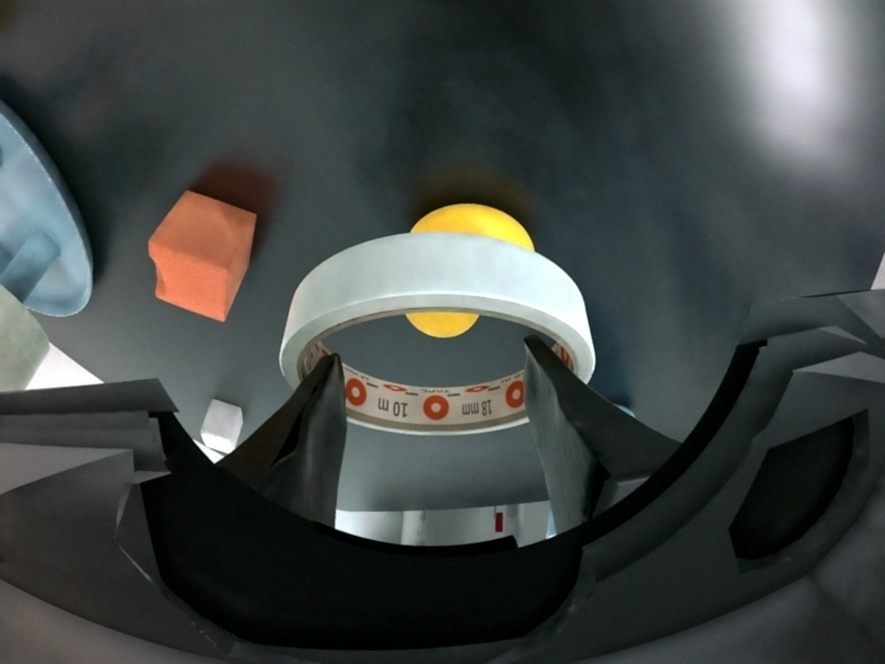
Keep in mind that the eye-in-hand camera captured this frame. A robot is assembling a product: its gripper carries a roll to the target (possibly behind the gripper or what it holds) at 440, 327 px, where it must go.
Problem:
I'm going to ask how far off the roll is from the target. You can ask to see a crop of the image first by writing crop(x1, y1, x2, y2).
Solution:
crop(210, 80, 670, 540)
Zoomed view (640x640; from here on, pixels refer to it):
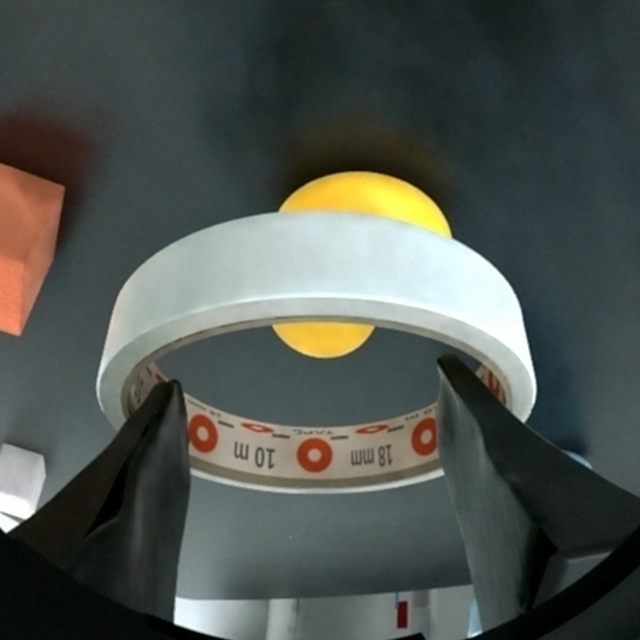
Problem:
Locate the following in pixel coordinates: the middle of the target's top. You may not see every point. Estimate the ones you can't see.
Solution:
x=320, y=343
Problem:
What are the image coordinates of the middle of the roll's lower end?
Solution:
x=317, y=353
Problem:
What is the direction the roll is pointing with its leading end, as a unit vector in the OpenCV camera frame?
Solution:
[0.00, -0.85, 0.53]
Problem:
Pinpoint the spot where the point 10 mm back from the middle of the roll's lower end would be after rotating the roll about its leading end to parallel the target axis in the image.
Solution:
x=313, y=391
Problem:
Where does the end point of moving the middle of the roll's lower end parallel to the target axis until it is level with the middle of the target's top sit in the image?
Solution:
x=319, y=326
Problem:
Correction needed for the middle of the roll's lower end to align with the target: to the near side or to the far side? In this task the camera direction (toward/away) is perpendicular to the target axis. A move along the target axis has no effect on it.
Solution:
Far side
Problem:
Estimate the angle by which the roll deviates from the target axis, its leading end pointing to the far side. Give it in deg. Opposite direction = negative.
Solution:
-5
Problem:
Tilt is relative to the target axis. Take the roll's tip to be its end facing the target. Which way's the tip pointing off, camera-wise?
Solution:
Toward the camera.
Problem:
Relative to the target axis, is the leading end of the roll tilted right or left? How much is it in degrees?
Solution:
4 degrees left
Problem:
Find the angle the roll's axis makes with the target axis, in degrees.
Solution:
7
